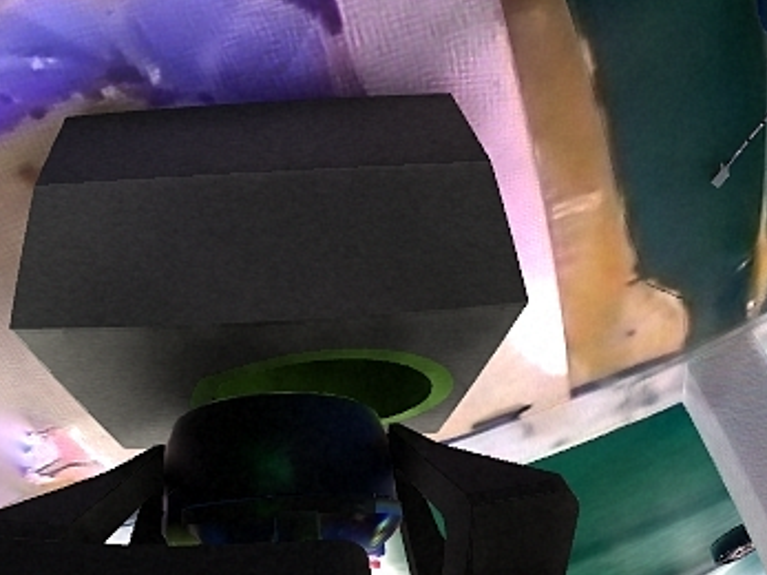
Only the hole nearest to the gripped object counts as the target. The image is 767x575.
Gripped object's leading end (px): [276, 419]
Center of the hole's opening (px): [322, 400]
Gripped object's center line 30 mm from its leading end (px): [282, 525]
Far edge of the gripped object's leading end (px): [280, 442]
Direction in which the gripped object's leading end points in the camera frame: [-0.06, -0.83, 0.56]
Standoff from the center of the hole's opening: 7.3 mm
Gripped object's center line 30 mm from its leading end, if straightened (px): [281, 525]
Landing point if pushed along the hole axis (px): [274, 395]
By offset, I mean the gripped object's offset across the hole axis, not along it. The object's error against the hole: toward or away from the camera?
Toward
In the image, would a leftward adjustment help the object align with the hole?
No
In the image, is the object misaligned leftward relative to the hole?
Yes
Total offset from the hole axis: 15.7 mm
